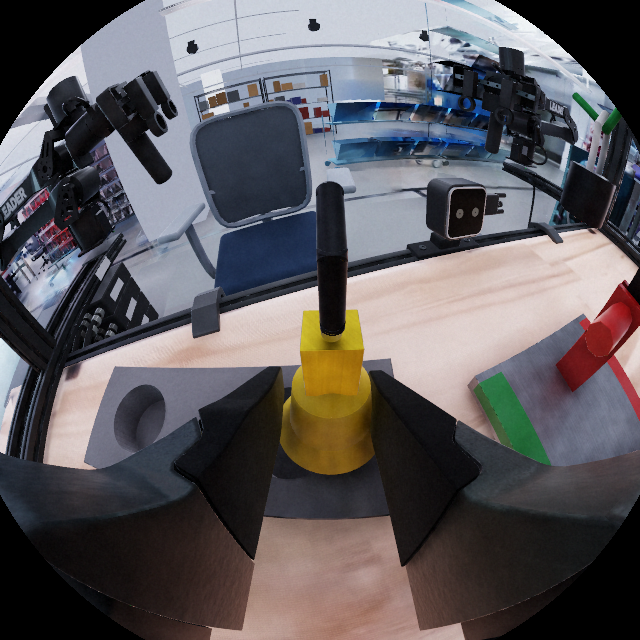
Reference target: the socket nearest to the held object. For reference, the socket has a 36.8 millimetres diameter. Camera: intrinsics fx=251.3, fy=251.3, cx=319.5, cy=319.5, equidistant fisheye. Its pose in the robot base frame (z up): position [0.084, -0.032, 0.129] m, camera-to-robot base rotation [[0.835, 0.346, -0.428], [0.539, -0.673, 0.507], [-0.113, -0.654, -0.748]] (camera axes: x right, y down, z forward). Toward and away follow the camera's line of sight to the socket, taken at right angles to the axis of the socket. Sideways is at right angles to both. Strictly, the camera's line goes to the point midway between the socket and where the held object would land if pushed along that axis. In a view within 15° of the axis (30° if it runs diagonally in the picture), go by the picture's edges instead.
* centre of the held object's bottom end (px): (331, 423)
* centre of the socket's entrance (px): (288, 430)
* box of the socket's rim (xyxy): [242, 387, 338, 479]
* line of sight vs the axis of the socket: 21°
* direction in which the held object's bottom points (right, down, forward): [0.03, 0.76, 0.65]
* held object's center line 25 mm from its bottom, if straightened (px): (323, 392)
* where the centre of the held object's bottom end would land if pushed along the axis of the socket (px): (332, 430)
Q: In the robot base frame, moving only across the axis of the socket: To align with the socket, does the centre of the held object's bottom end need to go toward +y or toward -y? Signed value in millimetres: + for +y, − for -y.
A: -8.6
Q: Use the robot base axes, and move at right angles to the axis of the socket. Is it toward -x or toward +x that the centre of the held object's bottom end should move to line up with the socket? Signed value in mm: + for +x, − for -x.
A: -13.8
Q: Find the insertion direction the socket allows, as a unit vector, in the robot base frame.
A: [0.00, 0.00, -1.00]
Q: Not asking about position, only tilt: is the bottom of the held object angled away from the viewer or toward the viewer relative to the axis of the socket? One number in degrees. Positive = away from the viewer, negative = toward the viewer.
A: -5
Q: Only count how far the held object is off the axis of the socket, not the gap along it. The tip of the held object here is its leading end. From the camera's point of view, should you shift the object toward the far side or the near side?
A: The far side
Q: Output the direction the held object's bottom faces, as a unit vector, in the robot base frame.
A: [0.01, -0.16, -0.99]
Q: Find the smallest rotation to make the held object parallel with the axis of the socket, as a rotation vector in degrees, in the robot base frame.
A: [9, 0, 0]
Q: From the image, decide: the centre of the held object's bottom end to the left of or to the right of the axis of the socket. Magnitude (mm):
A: 14.3 mm right
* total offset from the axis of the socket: 16.2 mm
